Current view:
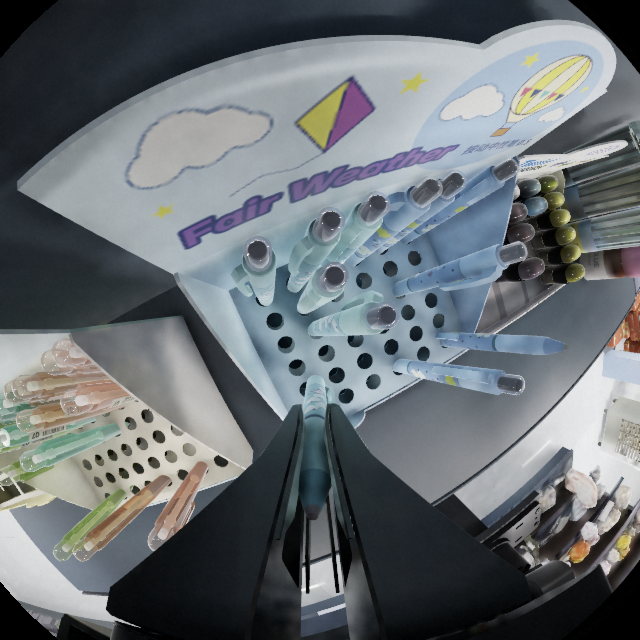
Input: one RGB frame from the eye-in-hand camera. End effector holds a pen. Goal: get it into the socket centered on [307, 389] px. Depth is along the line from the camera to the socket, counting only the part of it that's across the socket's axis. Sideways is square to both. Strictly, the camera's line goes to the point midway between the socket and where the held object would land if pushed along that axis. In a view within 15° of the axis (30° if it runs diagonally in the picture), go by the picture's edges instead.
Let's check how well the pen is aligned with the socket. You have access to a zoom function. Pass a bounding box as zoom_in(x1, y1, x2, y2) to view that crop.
zoom_in(270, 330, 370, 430)
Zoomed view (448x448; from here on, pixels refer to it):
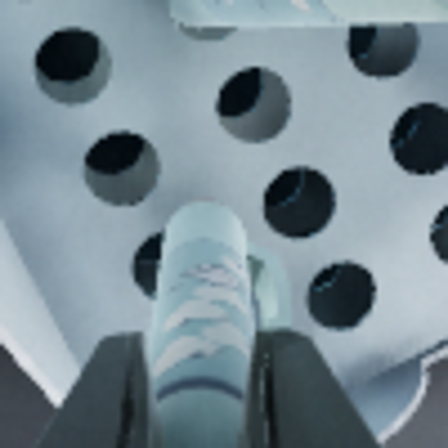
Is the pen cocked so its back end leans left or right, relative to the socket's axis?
left
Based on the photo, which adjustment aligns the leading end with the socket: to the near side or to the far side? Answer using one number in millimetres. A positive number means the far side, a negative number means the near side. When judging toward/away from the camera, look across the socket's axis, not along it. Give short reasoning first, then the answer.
Leading end at (205, 221), socket at (169, 267)
Gap along the axis ≈ 1.7 mm
Pushed straight in, it lands at (203, 218)
Its miss has a component of 30.1 px to the near side
Scale that way ≈ 6.24 px/mm
Offset = 30.1 / 6.24 = 4.8 mm
=> 4.8
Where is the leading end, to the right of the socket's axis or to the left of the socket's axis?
right
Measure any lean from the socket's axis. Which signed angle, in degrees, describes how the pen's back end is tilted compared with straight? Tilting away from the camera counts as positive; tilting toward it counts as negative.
-6°
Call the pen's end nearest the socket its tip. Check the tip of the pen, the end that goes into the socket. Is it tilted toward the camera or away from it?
Away from it
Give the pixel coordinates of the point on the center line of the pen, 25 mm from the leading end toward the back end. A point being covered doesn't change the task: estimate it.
(203, 260)
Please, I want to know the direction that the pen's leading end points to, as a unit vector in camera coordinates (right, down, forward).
[-0.01, 0.00, 1.00]
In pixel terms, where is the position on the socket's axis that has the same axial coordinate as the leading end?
(171, 270)
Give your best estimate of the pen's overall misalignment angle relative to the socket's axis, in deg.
9°
